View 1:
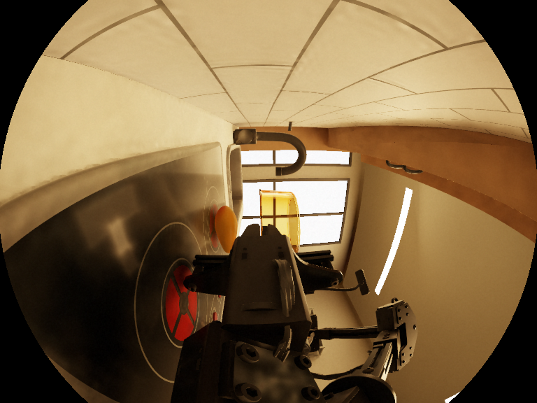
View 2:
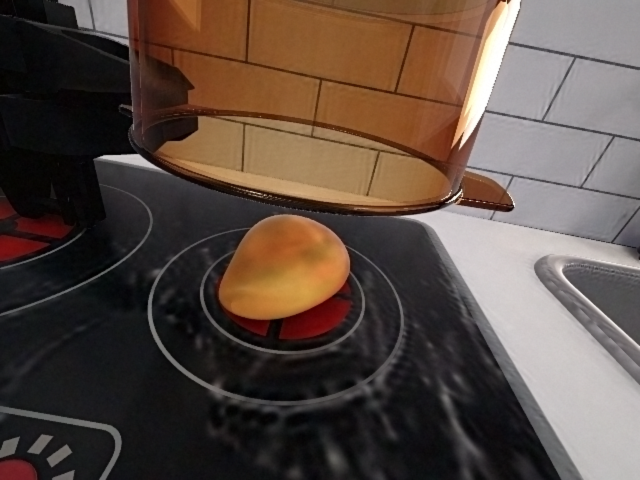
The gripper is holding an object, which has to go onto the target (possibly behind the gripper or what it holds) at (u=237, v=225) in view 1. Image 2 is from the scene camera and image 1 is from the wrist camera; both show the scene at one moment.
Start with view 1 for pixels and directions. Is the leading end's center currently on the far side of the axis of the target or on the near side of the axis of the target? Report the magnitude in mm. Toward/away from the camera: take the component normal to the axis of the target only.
far side, 2 mm
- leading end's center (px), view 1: x=260, y=226
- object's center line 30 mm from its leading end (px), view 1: x=286, y=225
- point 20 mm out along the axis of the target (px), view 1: x=254, y=225
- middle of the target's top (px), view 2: x=293, y=225
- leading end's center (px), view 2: x=306, y=148
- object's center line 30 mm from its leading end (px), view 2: x=326, y=18
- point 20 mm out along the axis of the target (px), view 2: x=301, y=167
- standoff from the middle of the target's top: 26 mm
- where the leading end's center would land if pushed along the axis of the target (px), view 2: x=294, y=229
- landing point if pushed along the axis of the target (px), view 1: x=237, y=227
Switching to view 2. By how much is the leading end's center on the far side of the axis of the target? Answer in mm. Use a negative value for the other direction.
-2
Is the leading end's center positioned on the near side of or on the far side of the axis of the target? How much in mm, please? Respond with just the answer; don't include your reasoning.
near side, 2 mm
